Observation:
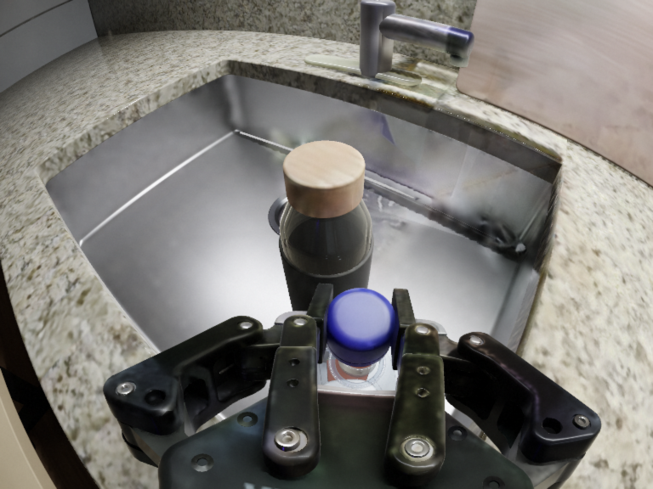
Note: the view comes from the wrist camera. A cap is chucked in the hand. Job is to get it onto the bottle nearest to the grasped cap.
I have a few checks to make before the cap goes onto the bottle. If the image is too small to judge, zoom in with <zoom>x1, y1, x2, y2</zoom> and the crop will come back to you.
<zoom>300, 300, 410, 410</zoom>
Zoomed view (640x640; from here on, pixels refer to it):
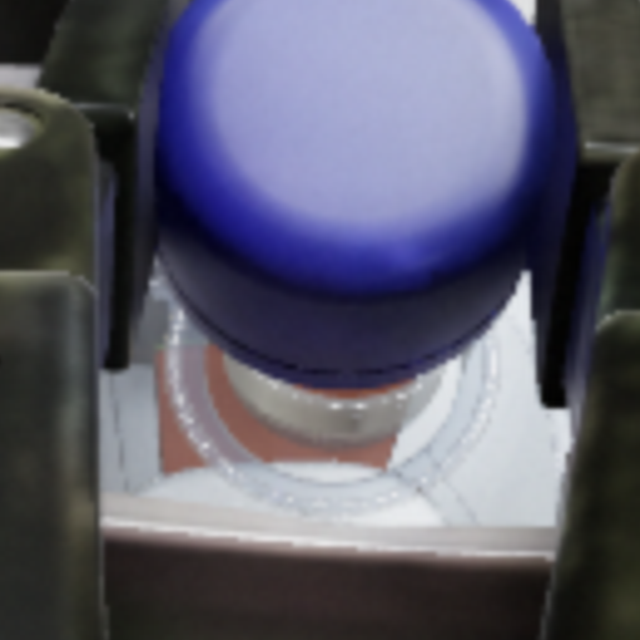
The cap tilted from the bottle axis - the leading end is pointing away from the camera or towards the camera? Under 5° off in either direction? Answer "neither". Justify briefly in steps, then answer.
If it were straight, the cap would be seen about 25° from end-on
It's seen about 23° from end-on
Its rear end leans 25 - 23 = 2° towards the camera, so its leading end points away from the camera
So: neither
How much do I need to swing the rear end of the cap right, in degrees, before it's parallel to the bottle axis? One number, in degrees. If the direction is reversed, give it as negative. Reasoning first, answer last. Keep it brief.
Leading end at (343, 213)
20 mm back along its center line: (354, 105)
If it were straight, that would be at (360, 101)
The difference has a component of 5.9 px left
At about 13.79 px/mm, that's 5.9 / 13.79 = 0.4 mm
Its rear end leans asin(0.4 / 20) = 1° that way, so its leading end points right
So: 1
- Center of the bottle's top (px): (346, 286)
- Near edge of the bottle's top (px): (323, 417)
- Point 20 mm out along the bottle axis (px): (362, 194)
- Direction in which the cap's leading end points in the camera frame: [0.05, 0.63, 0.77]
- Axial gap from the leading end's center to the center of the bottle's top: 17.2 mm
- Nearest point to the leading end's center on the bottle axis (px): (360, 208)
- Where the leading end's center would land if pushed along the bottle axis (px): (330, 290)
